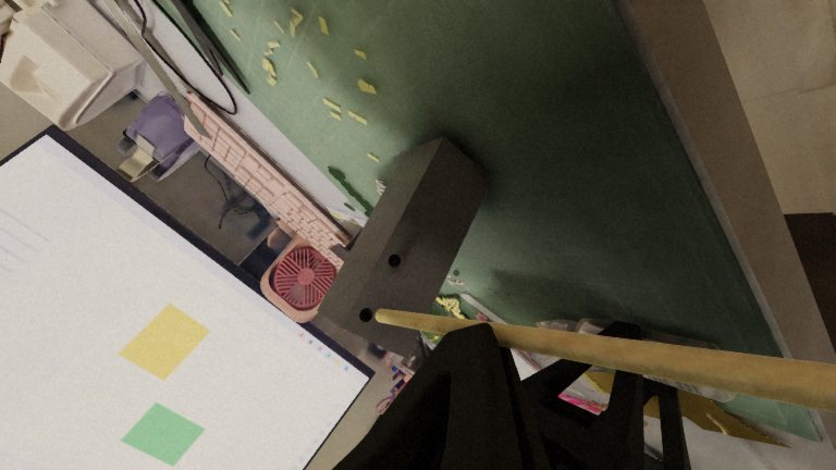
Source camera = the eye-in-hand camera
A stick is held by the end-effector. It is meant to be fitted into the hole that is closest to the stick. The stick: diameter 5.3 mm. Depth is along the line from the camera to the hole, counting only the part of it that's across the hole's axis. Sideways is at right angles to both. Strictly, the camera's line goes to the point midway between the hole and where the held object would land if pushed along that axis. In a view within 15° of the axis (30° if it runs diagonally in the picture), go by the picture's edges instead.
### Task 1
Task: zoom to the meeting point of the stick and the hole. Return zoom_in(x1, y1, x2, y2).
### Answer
zoom_in(320, 260, 430, 370)
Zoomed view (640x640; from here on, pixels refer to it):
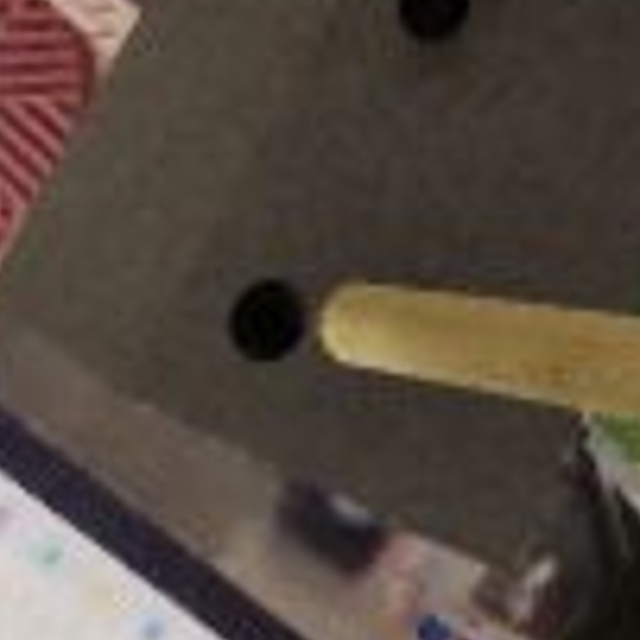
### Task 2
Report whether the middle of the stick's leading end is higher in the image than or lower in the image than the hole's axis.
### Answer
higher
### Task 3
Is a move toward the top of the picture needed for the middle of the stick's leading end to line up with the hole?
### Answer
no
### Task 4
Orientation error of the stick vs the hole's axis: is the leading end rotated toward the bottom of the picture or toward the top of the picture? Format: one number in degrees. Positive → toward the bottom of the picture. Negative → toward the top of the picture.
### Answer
7
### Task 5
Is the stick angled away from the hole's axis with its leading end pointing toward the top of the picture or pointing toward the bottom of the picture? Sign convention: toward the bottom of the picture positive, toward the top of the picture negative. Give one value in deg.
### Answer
7
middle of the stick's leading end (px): (353,322)
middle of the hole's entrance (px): (269,320)
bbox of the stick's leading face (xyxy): [317, 283, 387, 361]
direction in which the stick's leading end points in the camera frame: [-0.52, 0.12, 0.84]
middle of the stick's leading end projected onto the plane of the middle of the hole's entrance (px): (277,286)
